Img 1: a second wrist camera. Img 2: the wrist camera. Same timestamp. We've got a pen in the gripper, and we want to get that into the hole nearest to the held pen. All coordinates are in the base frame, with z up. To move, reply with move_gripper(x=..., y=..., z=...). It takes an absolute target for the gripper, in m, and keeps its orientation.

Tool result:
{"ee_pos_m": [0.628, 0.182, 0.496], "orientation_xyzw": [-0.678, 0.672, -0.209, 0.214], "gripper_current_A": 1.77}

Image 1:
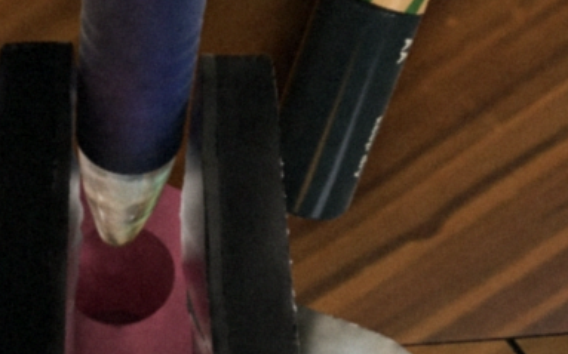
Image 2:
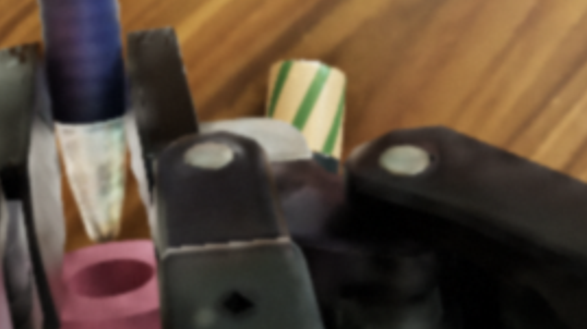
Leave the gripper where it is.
move_gripper(x=0.628, y=0.182, z=0.496)
